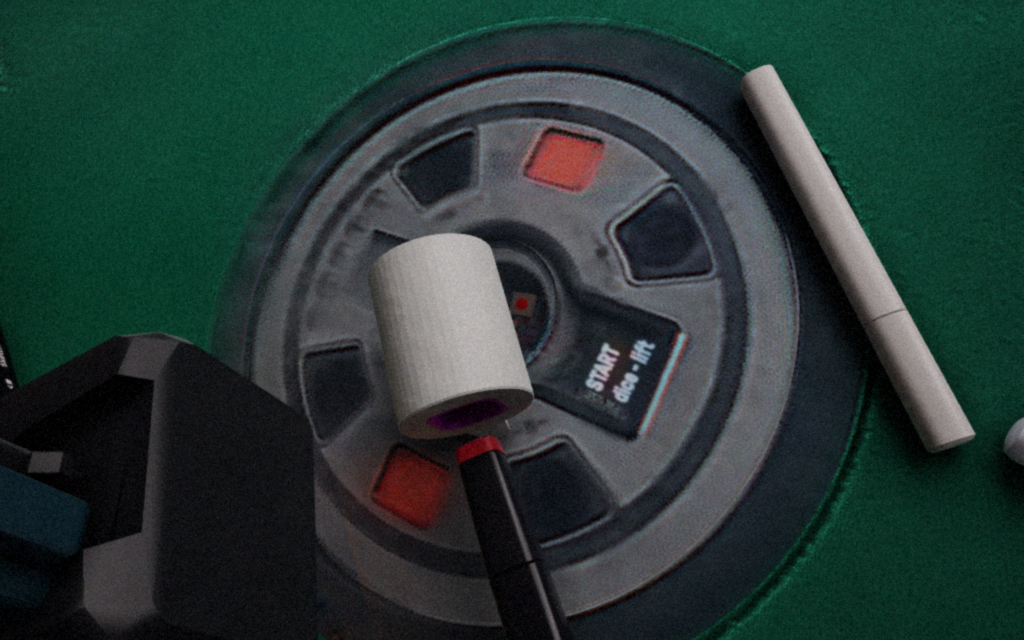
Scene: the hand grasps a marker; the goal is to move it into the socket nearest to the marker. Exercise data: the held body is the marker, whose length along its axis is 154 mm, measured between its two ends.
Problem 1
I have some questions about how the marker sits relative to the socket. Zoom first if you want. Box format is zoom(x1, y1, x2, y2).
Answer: zoom(360, 350, 650, 640)
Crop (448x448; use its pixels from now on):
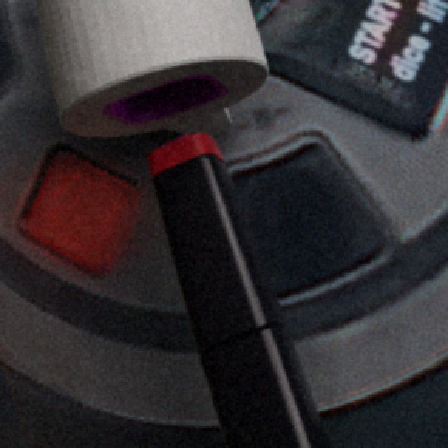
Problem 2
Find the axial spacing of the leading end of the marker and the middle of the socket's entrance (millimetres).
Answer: 6.8 mm
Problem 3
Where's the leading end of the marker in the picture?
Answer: (180, 146)
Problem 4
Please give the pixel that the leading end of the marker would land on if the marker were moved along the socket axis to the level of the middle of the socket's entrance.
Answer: (172, 112)
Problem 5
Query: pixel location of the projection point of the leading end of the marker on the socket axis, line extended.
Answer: (175, 136)
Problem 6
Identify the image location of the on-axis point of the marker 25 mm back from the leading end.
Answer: (222, 274)
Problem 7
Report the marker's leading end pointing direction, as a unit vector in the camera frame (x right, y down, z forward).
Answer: [-0.32, -0.83, 0.45]
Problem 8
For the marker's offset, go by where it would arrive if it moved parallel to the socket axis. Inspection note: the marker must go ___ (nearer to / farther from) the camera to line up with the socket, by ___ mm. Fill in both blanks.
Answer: Nearer to, 8.5 mm
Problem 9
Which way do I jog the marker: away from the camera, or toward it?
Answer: toward
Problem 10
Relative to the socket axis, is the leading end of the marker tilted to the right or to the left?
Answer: left
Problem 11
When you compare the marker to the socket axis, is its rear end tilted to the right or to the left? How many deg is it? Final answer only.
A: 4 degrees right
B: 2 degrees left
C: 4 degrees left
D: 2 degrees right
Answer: A
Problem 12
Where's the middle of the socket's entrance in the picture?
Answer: (166, 100)
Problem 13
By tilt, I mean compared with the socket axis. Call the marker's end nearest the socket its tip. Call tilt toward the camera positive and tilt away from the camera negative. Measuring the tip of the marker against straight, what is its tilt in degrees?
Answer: -5°
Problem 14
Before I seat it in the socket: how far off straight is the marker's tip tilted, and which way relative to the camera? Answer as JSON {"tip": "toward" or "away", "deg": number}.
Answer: {"tip": "away", "deg": 5}
